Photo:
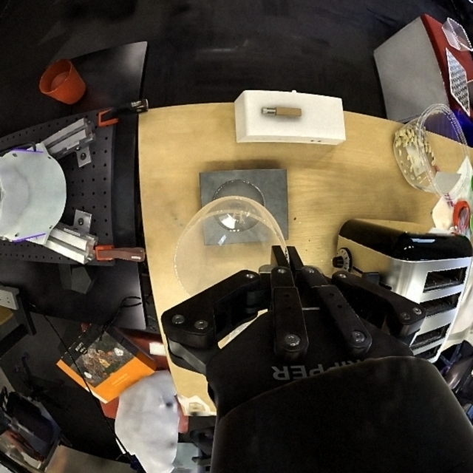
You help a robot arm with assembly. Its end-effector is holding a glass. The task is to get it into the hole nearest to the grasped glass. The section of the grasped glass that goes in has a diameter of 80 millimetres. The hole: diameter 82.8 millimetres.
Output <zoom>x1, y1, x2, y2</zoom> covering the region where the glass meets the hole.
<zoom>160, 110, 320, 270</zoom>
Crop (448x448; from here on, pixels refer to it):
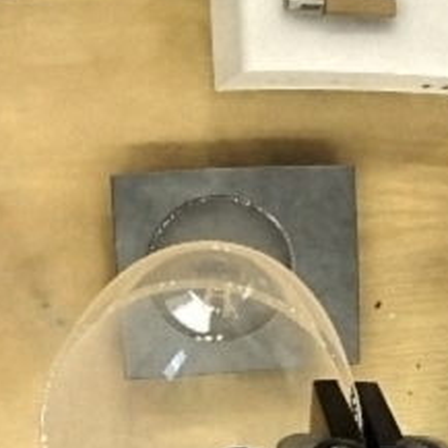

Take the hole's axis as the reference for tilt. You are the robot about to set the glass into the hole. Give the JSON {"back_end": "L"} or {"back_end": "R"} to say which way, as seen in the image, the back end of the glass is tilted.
{"back_end": "L"}

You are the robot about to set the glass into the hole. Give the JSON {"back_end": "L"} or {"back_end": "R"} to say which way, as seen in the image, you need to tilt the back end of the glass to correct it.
{"back_end": "R"}

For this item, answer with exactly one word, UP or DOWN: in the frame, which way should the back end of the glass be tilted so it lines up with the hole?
UP

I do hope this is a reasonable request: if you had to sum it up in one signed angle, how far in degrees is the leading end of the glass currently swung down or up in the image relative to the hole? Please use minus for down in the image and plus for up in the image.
+7°

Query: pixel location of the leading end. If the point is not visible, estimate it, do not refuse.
(221, 270)

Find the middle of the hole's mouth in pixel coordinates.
(219, 269)

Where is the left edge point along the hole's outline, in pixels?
(145, 269)

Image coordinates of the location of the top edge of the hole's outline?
(219, 195)

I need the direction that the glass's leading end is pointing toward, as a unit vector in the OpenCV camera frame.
[0.04, -0.32, 0.95]

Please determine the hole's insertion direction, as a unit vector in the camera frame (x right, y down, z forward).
[-0.08, -0.20, 0.98]

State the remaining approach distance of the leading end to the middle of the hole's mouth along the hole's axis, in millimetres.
Can't tell exactly from nearly end-on: about 0 to 18 mm. A side view would settle it.

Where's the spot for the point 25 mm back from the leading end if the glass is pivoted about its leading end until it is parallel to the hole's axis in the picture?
(225, 273)

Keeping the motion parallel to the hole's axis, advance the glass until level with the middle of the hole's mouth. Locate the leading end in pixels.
(219, 268)
